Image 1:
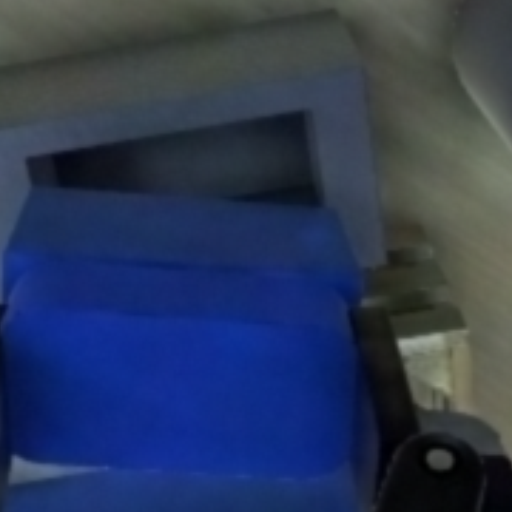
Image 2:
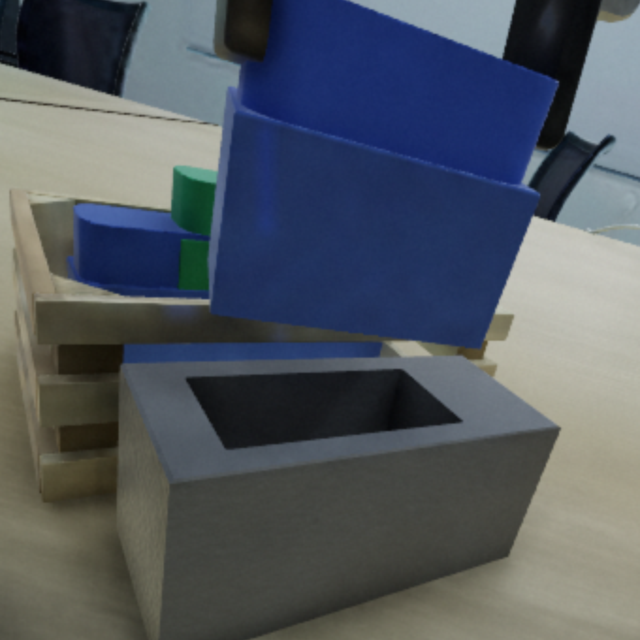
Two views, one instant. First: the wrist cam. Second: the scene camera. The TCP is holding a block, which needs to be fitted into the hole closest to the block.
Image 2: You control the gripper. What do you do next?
Tilt the block's rear end 2.5 degrees left and 4.5 degrees farther from the camera, pivoting on its leading end. Twist it 14.6 degrees counterclockwise, as seen from its rear end. Move the block 1.5 mm right and 5.0 mm closer to the camera. Then slide it straight in.
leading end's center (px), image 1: [179, 268]
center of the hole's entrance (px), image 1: [180, 199]
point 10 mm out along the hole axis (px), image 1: [181, 217]
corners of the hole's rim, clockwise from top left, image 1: [24, 157], [312, 108], [330, 240], [56, 285]
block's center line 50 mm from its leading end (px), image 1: [178, 374]
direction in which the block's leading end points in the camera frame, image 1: [-0.02, -0.35, 0.94]
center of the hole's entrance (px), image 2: [332, 401]
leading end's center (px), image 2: [345, 303]
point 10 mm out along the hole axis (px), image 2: [339, 365]
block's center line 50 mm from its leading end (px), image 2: [402, 76]
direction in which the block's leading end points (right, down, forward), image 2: [-0.29, 0.82, 0.49]
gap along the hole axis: 24.3 mm
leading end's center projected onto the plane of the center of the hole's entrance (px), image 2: [328, 391]
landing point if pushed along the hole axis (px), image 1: [178, 221]

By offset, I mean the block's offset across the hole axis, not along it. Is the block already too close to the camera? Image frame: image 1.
No

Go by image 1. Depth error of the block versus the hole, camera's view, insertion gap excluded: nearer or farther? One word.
farther
